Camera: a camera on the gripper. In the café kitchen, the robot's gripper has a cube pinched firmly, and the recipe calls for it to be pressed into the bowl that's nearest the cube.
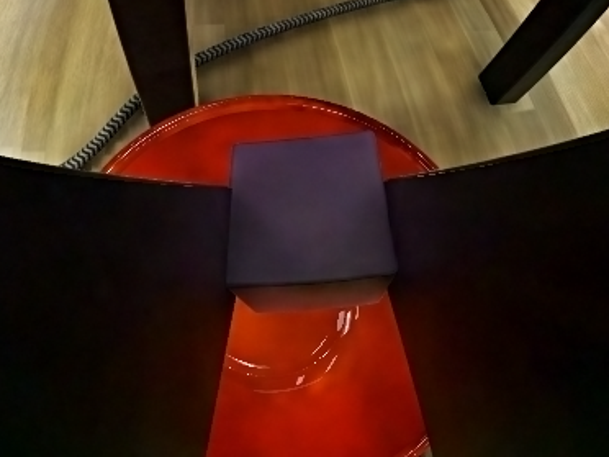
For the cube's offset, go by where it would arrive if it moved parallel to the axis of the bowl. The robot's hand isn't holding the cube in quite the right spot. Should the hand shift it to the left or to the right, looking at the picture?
It should shift it to the left.

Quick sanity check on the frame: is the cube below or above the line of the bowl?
Above

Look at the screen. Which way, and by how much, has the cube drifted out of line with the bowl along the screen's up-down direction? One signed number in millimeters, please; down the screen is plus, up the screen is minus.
-10 mm

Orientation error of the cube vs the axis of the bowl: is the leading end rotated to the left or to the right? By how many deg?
right, 13°

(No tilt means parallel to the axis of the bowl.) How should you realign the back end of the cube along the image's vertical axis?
Tilt it down

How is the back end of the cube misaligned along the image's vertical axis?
Tilted up

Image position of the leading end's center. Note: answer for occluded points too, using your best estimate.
(313, 251)

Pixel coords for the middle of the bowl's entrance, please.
(285, 299)

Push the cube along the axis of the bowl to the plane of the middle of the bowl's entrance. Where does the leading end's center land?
(306, 257)

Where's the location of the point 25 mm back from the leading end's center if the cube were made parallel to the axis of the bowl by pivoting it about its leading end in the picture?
(344, 229)
